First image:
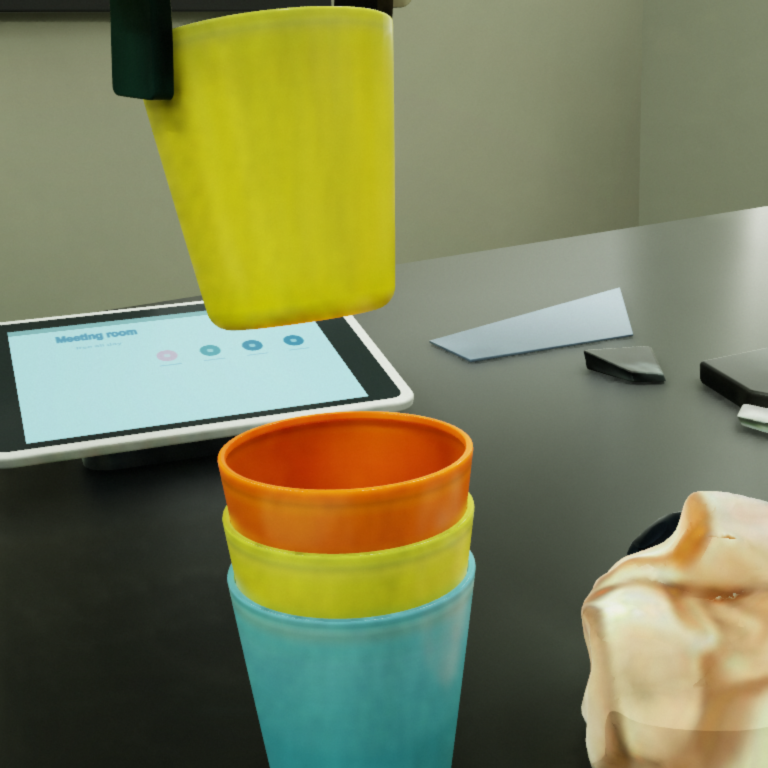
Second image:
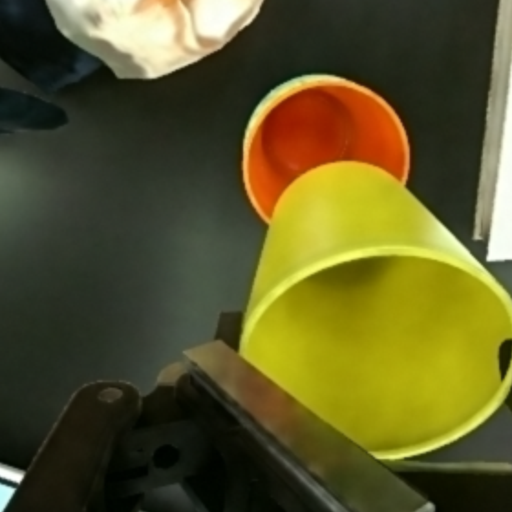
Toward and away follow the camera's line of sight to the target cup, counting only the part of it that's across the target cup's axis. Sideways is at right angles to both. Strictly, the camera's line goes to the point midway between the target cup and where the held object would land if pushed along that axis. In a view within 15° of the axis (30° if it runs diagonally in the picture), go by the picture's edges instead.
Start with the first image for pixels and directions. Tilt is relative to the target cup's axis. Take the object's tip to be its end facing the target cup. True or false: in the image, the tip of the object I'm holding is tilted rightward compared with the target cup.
True
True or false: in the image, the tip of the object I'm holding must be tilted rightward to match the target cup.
False
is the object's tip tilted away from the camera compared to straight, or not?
no
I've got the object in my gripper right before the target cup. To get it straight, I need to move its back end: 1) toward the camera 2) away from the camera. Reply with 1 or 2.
1
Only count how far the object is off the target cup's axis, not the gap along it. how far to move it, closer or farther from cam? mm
closer, 9.8 mm
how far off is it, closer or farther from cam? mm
farther, 9.8 mm
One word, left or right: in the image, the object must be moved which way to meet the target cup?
right
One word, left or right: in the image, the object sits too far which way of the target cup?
left
